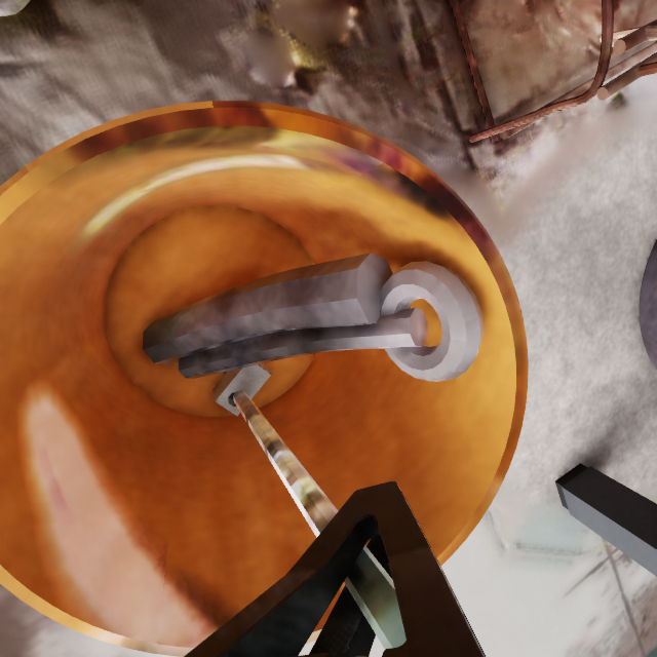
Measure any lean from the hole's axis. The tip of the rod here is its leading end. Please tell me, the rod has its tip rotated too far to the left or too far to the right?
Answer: Too far to the left.
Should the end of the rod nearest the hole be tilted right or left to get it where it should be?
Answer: right
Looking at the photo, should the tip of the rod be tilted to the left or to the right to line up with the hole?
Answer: To the right.
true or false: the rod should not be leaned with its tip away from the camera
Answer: true
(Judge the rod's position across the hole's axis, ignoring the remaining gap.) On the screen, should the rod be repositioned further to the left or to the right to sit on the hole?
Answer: It should be repositioned further to the left.
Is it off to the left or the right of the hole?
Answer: right
